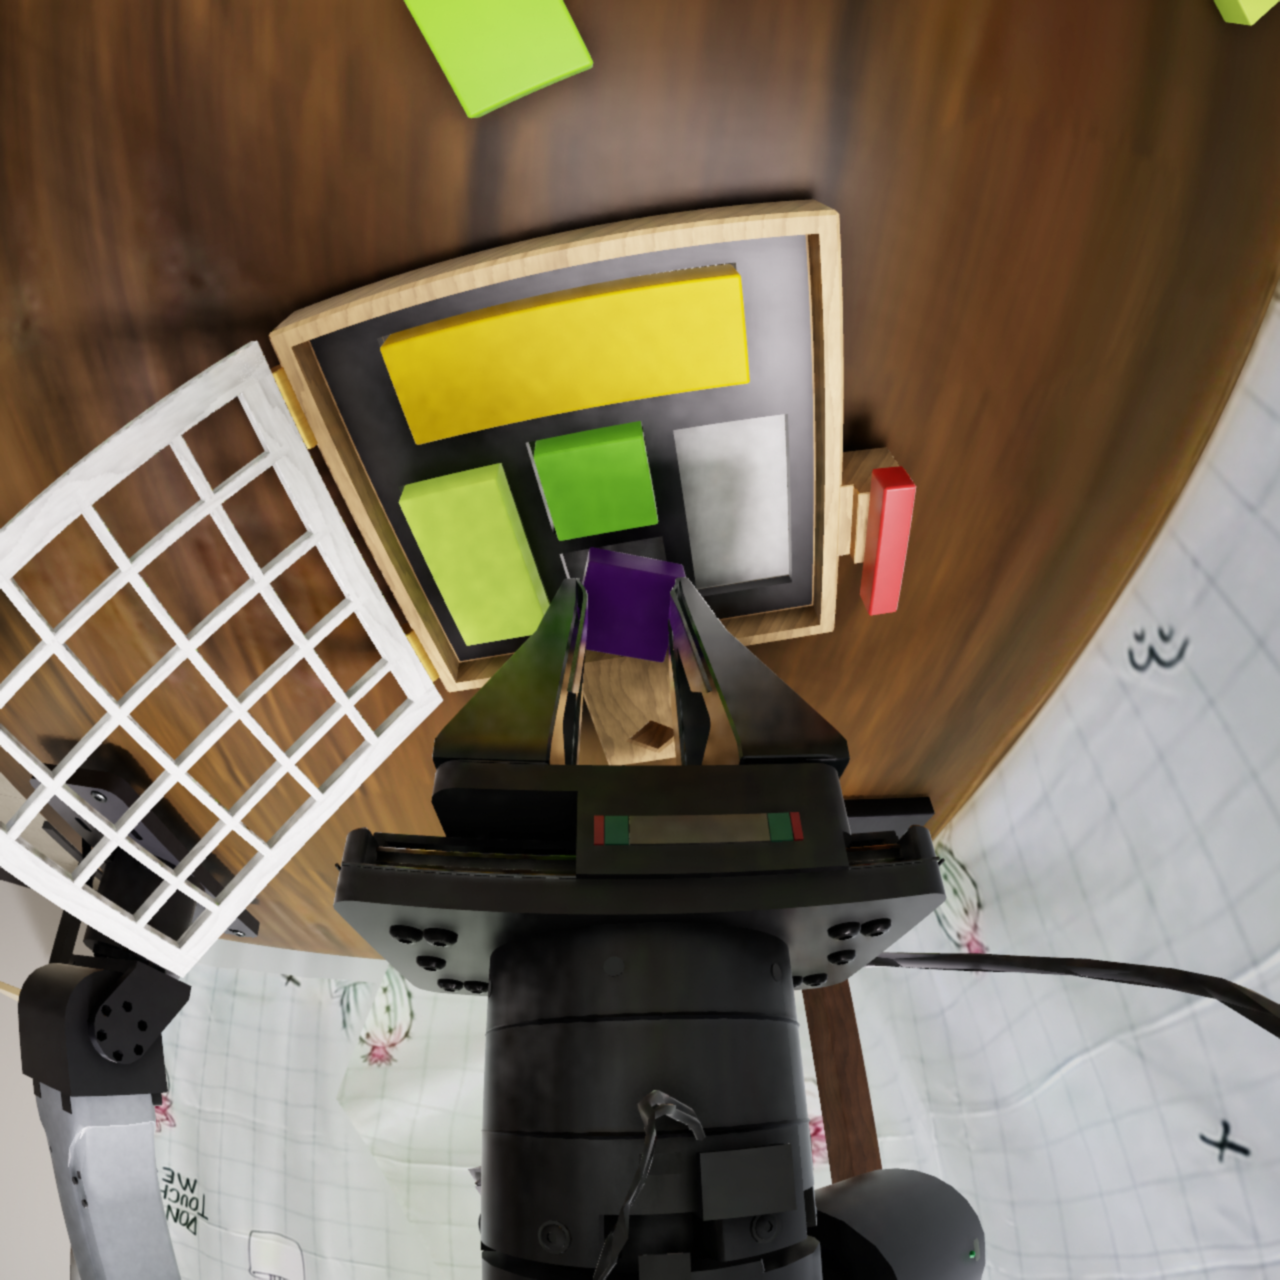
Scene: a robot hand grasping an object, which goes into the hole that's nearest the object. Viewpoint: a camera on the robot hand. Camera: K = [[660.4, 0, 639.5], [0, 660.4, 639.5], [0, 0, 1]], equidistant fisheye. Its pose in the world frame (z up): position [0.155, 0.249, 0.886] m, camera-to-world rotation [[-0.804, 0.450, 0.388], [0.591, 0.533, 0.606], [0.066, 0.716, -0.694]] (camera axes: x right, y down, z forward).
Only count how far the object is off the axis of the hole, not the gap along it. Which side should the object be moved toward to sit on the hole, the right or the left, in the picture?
left
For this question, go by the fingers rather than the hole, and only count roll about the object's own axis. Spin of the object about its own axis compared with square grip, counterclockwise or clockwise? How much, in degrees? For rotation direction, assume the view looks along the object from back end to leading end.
10 degrees clockwise
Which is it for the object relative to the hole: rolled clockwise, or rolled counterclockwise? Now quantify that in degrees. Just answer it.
23 degrees clockwise
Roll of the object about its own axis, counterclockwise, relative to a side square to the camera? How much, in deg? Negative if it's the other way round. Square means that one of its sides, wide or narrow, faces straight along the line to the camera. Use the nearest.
-15
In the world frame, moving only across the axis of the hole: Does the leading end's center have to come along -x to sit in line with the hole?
No
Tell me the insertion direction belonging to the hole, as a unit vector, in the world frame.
[0.00, 0.00, -1.00]
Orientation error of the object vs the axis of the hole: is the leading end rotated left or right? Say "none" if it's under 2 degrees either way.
none
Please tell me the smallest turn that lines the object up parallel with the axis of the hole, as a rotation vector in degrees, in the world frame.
[-13, 8, 0]
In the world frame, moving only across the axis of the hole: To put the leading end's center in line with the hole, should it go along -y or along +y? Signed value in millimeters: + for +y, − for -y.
-1
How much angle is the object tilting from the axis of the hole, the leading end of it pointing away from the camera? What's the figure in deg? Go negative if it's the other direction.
15
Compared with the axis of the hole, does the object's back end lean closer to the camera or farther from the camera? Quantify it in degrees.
15 degrees closer
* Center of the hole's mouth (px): [620, 583]
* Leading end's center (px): [626, 596]
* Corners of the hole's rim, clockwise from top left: [559, 553], [662, 535], [675, 611], [582, 626]
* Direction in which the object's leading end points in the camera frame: [-0.04, -0.51, 0.86]
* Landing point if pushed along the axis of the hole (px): [625, 583]
